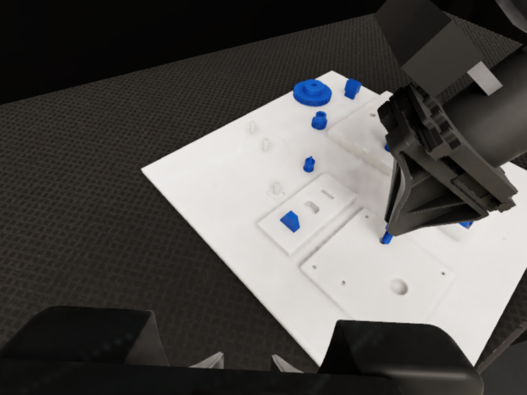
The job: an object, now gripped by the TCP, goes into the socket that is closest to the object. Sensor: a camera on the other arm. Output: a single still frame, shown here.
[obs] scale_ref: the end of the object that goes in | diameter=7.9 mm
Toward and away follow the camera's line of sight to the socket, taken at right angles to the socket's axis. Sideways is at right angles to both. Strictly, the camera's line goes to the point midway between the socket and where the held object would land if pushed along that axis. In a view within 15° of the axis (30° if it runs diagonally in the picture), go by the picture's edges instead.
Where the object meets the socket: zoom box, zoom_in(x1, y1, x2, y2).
zoom_in(320, 170, 420, 270)
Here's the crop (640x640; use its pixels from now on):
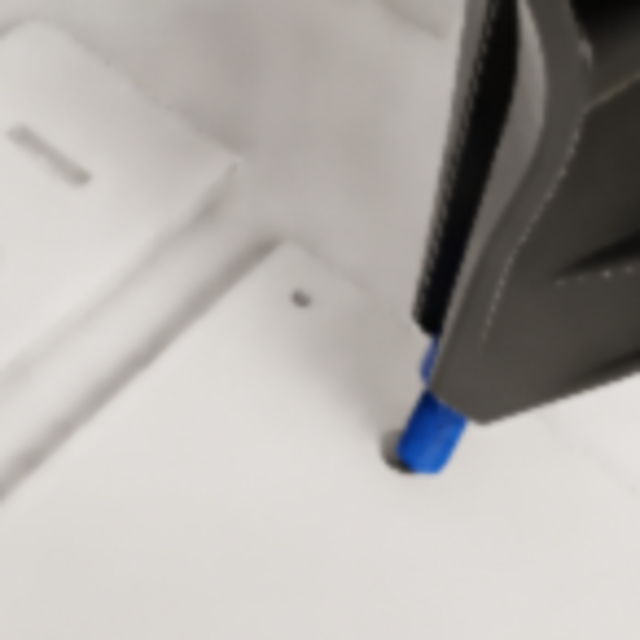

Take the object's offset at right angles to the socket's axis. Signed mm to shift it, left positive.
2.4 mm

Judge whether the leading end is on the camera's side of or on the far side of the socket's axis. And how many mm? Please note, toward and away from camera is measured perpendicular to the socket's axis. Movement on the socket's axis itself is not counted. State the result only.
3.0 mm to the camera's side
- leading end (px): [420, 455]
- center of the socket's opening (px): [404, 451]
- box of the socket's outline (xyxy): [378, 429, 430, 473]
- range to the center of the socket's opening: 33.8 cm
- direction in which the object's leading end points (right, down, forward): [0.00, 0.70, 0.71]
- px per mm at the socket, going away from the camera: 4.8
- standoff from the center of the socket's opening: 5.3 mm
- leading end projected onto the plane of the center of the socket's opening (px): [409, 471]
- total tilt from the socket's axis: 6 deg
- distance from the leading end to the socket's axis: 3.9 mm
